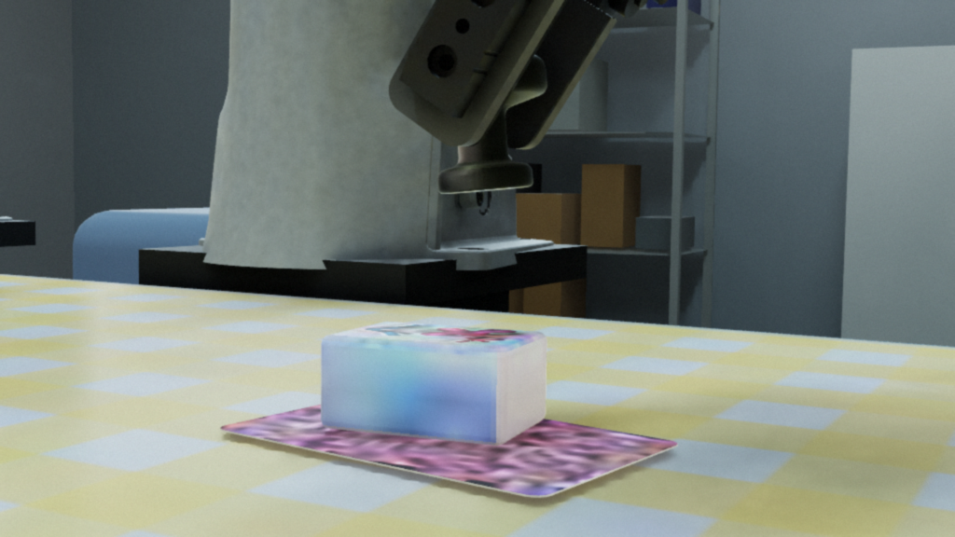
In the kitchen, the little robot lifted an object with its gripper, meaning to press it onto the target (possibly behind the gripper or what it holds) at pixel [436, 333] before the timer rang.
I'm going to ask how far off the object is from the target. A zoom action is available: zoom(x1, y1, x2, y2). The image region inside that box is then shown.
zoom(250, 0, 760, 510)
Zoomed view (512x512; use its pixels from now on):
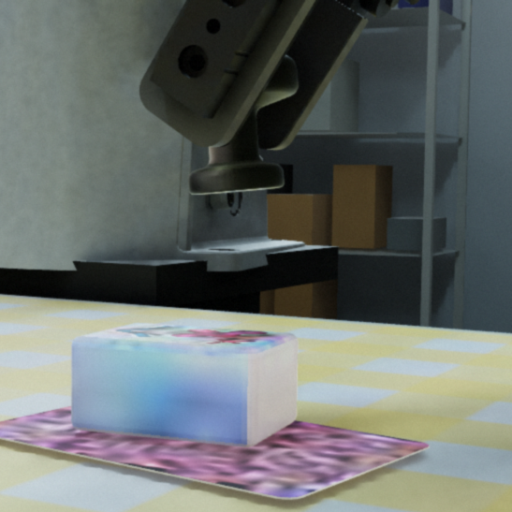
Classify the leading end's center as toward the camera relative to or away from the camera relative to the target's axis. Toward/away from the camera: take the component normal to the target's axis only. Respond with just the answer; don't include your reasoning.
Away
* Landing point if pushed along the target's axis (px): (234, 332)
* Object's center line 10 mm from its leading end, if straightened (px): (237, 145)
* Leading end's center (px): (236, 191)
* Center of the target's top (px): (187, 334)
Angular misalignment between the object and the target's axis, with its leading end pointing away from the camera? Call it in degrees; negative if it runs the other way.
-1.6
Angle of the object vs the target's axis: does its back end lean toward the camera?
No
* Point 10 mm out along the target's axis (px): (187, 289)
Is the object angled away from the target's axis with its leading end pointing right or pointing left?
Right
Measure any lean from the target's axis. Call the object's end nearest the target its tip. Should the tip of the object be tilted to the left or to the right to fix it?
The tip should be tilted to the left.
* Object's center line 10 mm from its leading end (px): (233, 145)
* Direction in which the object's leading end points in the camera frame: [0.08, 1.00, 0.05]
